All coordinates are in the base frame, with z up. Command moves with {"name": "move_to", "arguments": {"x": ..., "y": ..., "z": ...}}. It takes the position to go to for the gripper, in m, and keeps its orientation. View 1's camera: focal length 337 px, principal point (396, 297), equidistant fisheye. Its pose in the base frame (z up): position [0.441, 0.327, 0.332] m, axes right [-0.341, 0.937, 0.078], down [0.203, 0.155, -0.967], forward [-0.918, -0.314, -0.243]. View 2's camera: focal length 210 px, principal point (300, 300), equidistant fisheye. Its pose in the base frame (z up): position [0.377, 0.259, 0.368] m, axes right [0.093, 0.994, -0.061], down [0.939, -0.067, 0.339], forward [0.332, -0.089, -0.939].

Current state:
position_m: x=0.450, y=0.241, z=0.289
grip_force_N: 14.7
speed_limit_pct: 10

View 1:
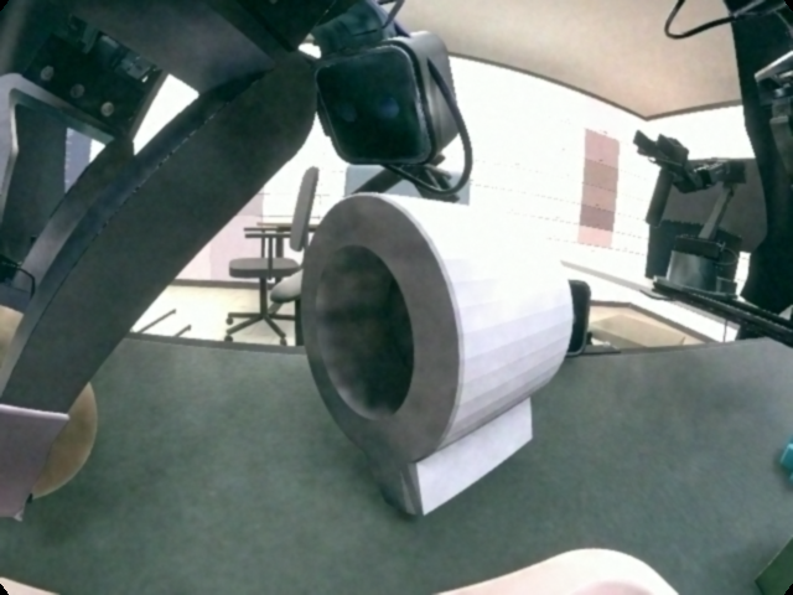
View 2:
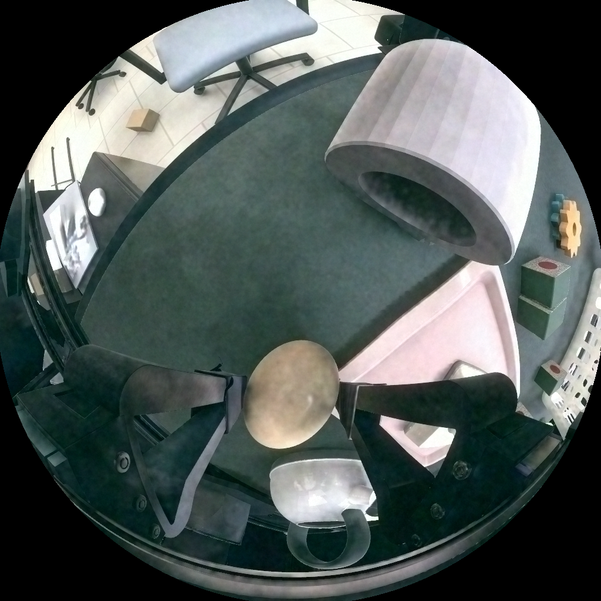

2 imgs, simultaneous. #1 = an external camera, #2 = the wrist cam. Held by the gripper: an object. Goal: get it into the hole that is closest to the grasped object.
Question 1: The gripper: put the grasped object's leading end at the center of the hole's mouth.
{"name": "move_to", "arguments": {"x": 0.398, "y": 0.277, "z": 0.300}}
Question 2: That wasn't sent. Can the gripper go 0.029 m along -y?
{"name": "move_to", "arguments": {"x": 0.450, "y": 0.212, "z": 0.289}}
